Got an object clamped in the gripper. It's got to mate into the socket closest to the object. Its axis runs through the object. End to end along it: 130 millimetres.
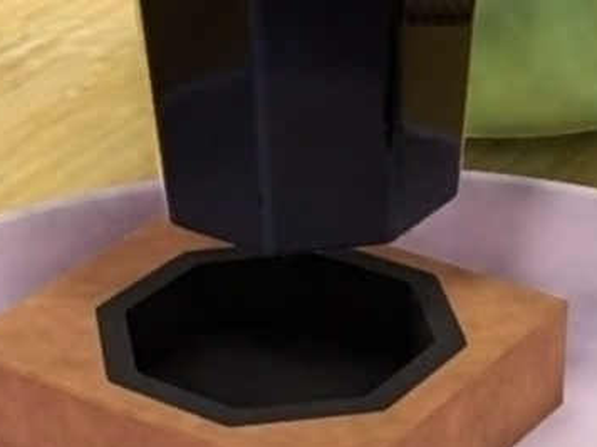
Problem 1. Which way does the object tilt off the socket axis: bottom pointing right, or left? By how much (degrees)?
0 degrees

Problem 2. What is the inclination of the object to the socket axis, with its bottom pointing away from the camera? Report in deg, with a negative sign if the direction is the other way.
0

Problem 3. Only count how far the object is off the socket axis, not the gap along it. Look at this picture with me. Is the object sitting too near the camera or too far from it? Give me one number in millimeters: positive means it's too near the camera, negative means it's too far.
-4 mm

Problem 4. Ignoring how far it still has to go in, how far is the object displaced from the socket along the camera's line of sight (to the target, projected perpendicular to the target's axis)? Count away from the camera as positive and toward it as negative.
+4 mm

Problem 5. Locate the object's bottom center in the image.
(305, 185)

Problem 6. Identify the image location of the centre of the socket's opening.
(277, 326)

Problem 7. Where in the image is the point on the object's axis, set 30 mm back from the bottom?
(301, 27)

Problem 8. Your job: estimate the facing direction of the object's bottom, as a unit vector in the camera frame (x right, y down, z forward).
[0.04, 0.84, 0.54]

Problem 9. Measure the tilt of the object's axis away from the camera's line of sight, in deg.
63 degrees

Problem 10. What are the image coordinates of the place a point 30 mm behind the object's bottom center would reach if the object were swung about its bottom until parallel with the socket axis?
(302, 26)

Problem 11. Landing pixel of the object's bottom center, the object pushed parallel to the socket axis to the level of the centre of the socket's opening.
(308, 315)
